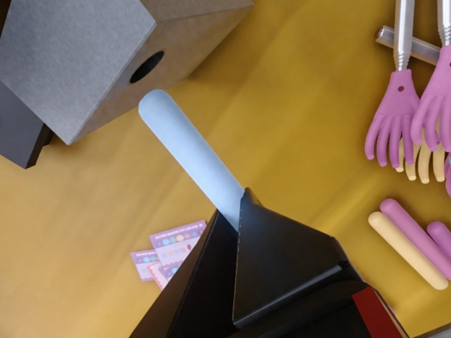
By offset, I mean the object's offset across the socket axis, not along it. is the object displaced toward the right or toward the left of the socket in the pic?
toward the left

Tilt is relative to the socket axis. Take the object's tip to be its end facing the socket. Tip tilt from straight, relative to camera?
3° away from the camera.

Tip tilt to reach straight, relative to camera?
3° toward the camera.
